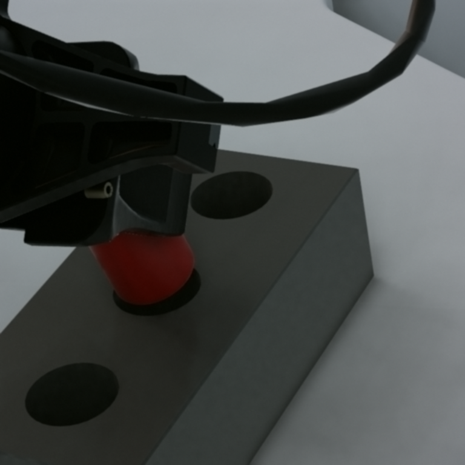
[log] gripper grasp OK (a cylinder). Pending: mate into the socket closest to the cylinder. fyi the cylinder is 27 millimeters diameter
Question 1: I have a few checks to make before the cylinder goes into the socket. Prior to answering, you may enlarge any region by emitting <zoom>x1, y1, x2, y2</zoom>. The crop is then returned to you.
<zoom>80, 180, 240, 340</zoom>
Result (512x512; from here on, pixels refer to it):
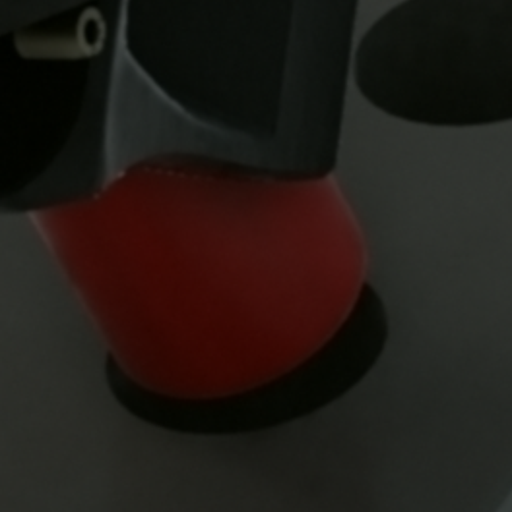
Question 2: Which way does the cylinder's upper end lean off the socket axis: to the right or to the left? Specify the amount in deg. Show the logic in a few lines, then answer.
Lower end at [241, 300]
10 mm back along its center line: [202, 231]
If it were straight, that would be at [222, 218]
The difference has a component of 22.1 px to the left
At about 10.38 px/mm, that's 22.1 / 10.38 = 2.1 mm
Its upper end leans asin(2.1 / 10) = 12° that way, so its lower end points to the right
=> left, 12 degrees
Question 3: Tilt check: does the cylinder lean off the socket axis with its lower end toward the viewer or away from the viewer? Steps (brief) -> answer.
If it were straight, the cylinder would be seen about 55° from end-on
It's seen about 50° from end-on
Its upper end leans 55 - 50 = 5° toward the viewer, so its lower end points away from the viewer
=> away
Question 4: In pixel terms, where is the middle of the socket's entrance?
[246, 344]
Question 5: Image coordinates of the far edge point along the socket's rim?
[227, 264]
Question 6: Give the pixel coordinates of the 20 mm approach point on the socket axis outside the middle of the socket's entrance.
[208, 181]
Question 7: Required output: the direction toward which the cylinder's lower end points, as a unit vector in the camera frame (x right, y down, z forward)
[0.35, 0.68, 0.65]
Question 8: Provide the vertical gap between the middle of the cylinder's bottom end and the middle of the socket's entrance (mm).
5.5 mm
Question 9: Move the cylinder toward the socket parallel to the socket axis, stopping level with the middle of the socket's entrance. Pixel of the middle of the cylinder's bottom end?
[251, 344]
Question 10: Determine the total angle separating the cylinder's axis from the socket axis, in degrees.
14 degrees
